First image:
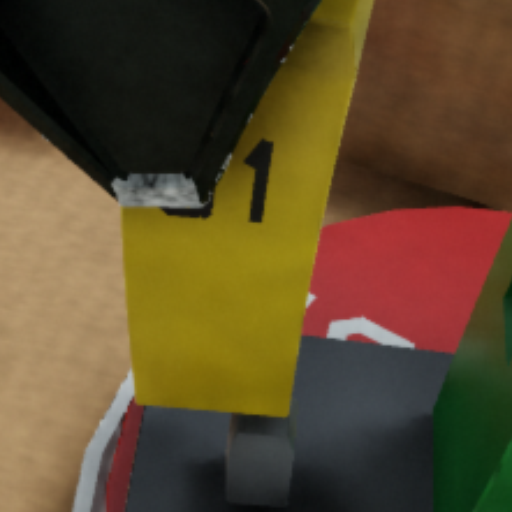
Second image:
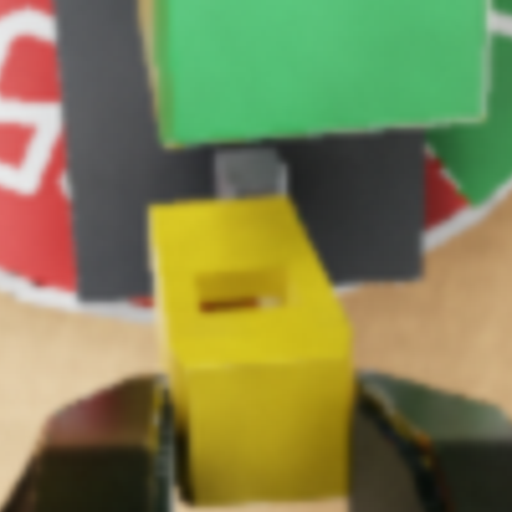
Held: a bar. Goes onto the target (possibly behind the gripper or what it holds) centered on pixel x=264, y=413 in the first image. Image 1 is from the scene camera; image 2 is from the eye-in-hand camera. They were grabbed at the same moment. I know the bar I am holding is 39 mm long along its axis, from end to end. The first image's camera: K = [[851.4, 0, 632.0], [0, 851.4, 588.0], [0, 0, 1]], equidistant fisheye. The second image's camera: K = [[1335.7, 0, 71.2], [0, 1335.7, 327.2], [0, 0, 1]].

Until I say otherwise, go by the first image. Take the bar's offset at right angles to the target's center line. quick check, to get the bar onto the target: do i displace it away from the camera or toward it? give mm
toward the camera, 4.7 mm

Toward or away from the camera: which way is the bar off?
Away from the camera

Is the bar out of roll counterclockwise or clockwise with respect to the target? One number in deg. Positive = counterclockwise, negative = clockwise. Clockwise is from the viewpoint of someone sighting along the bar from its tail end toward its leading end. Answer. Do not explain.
0

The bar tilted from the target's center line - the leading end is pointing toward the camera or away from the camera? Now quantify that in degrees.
Away, 1°

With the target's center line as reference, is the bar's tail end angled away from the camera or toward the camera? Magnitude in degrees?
Toward, 1°

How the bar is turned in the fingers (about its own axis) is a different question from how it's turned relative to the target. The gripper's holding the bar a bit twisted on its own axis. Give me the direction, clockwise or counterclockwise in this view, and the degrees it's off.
Counterclockwise, 2°

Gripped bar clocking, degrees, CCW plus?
+2°

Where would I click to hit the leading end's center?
(222, 349)

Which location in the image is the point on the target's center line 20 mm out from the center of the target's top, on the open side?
(280, 263)

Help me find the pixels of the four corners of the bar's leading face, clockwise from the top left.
(164, 286), (303, 301), (288, 419), (135, 406)

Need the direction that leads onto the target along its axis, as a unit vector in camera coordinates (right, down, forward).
[-0.40, 0.39, 0.83]

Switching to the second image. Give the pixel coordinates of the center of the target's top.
(257, 209)

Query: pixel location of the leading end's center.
(221, 265)

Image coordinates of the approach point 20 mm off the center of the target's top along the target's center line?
(282, 276)

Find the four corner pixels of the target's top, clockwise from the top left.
(228, 184), (285, 180), (286, 233), (230, 237)

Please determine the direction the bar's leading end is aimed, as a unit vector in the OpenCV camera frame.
[0.01, -0.37, 0.93]

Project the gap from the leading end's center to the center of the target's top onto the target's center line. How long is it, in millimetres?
3.4 mm

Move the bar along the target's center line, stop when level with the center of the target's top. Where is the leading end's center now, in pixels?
(218, 254)

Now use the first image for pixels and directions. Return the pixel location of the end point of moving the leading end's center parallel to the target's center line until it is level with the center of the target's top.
(221, 372)
